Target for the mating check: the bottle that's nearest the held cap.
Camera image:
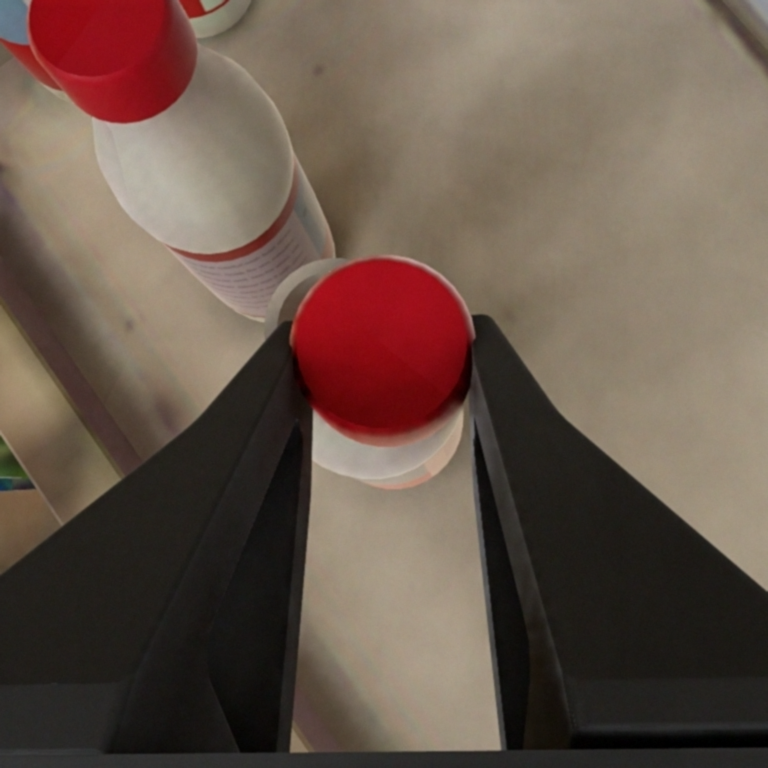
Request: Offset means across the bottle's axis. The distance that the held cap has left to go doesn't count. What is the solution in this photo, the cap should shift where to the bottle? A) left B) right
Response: A
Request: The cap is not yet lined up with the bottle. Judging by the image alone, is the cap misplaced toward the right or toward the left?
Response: Toward the right
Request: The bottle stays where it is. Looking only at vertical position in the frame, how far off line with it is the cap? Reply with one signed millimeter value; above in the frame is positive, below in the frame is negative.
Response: -6.0 mm
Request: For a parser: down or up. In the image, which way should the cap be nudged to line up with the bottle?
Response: up
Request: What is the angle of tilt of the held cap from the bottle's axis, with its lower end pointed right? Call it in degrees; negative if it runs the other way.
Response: -1
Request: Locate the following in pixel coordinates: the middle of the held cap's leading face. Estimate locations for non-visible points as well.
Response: (387, 361)
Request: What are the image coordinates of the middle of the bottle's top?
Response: (333, 326)
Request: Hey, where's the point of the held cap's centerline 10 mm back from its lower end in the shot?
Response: (383, 349)
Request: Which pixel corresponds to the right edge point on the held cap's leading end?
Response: (474, 360)
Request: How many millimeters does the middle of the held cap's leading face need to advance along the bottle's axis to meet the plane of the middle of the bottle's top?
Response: Hard to tell from nearly end-on: probably 0 to 12 mm. A side view would settle it.
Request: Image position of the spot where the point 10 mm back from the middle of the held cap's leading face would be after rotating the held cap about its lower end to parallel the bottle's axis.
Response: (382, 348)
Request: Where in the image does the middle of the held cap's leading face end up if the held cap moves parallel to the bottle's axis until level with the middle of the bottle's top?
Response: (389, 364)
